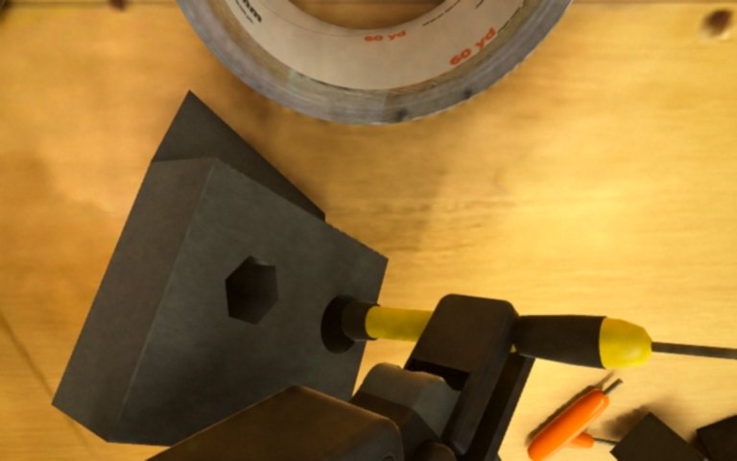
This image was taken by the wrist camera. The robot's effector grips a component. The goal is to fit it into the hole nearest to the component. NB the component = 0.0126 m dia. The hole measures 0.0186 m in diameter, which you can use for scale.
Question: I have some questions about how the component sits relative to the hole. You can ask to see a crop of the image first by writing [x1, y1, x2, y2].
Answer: [310, 250, 450, 390]
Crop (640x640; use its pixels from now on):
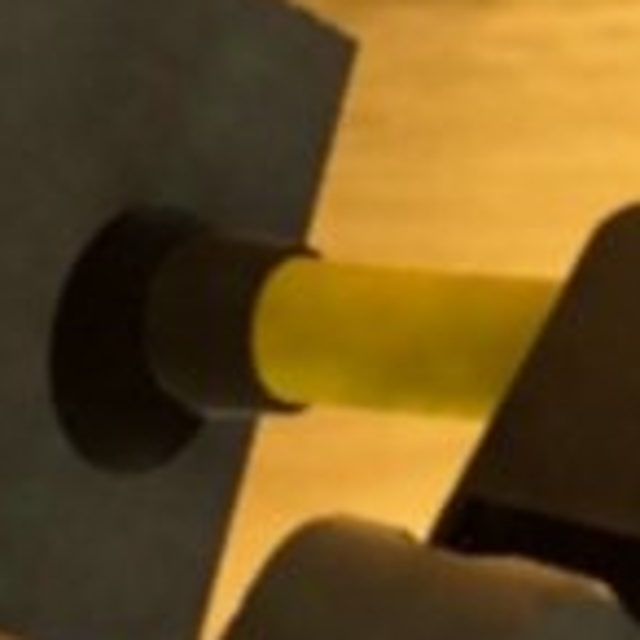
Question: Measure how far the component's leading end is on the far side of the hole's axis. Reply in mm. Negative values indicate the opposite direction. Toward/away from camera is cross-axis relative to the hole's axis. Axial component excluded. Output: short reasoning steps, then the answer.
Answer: Leading end at (196, 320), hole at (146, 338)
Gap along the axis ≈ 0.6 mm
Pushed straight in, it lands at (190, 319)
Its miss has a component of 39.9 px further from the camera
Scale that way ≈ 9.49 px/mm
Offset = 39.9 / 9.49 = 4.2 mm
Answer: 4.2
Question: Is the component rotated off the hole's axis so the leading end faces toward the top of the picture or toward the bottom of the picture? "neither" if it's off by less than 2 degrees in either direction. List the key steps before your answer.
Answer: Leading end at (196, 320)
20 mm back along its center line: (433, 341)
If it were straight, that would be at (432, 368)
The difference has a component of 26.4 px toward the top of the picture
At about 15.88 px/mm, that's 26.4 / 15.88 = 1.7 mm
Its back end leans asin(1.7 / 20) = 5° that way, so its leading end points toward the bottom of the picture
Answer: Down
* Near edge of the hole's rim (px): (52, 319)
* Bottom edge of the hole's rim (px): (116, 477)
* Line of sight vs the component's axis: 49 degrees
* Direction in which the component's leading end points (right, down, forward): [-0.78, 0.04, 0.63]
